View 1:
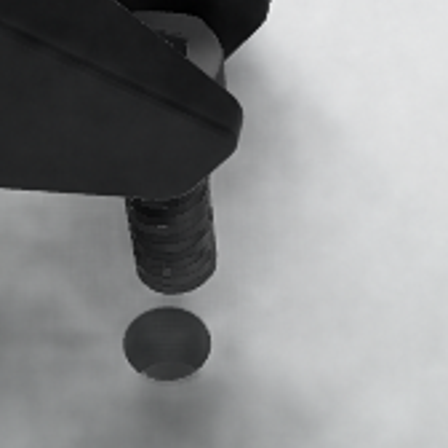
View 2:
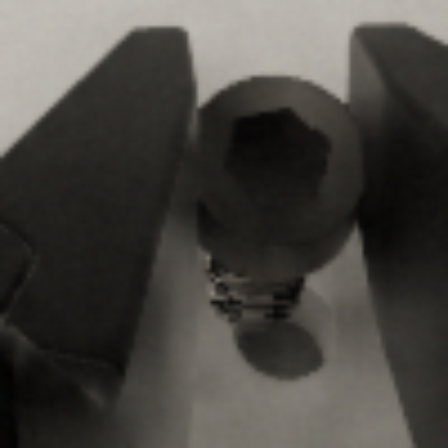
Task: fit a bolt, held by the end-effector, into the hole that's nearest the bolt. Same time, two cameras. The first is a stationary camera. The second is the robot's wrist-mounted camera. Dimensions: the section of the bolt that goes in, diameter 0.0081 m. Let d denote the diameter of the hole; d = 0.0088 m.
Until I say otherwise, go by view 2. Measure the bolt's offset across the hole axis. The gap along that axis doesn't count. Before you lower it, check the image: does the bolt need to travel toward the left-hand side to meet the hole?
No
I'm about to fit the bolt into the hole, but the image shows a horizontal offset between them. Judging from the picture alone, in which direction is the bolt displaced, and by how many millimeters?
Left, 3.4 mm.
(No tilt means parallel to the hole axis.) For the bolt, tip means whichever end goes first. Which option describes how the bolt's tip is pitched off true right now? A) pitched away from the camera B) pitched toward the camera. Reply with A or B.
A
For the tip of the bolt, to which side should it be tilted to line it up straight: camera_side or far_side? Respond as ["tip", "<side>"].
["tip", "camera_side"]
